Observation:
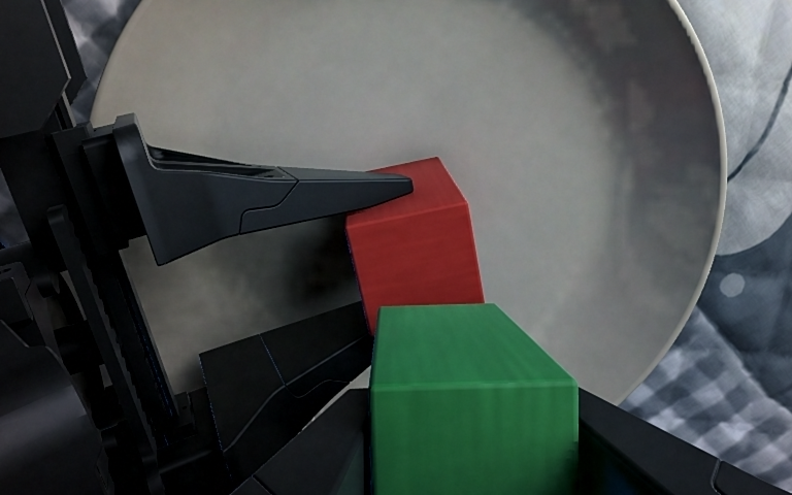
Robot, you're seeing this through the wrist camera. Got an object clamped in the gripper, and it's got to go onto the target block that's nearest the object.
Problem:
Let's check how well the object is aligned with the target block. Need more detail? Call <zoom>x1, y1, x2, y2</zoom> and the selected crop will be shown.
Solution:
<zoom>170, 65, 600, 495</zoom>
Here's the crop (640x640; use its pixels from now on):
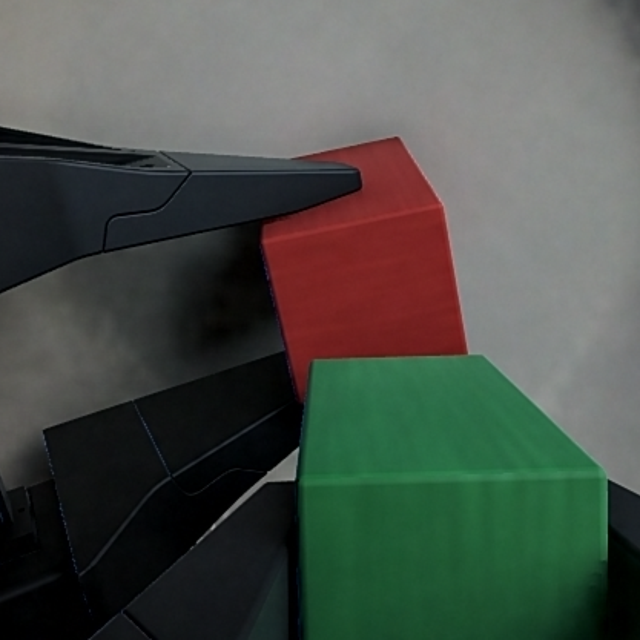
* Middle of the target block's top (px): [368, 308]
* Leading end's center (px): [399, 444]
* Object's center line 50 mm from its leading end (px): [433, 557]
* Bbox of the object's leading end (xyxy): [309, 353, 489, 535]
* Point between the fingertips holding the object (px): [417, 522]
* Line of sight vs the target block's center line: 22°
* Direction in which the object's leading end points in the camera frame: [-0.01, -0.07, 1.00]
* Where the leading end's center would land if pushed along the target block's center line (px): [385, 382]
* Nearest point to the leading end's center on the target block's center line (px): [380, 362]
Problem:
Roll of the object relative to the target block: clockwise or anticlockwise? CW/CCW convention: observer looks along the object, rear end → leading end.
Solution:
Clockwise
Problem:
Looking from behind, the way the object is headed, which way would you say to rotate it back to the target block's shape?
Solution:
Counterclockwise.
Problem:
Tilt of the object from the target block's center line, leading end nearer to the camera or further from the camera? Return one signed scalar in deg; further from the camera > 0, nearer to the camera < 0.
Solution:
16
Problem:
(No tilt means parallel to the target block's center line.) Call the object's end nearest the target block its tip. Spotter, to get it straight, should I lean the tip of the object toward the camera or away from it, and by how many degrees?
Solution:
Toward the camera, 16°
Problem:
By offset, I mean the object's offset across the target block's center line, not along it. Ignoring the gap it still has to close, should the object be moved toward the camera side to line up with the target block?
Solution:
Yes
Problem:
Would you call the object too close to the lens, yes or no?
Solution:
No
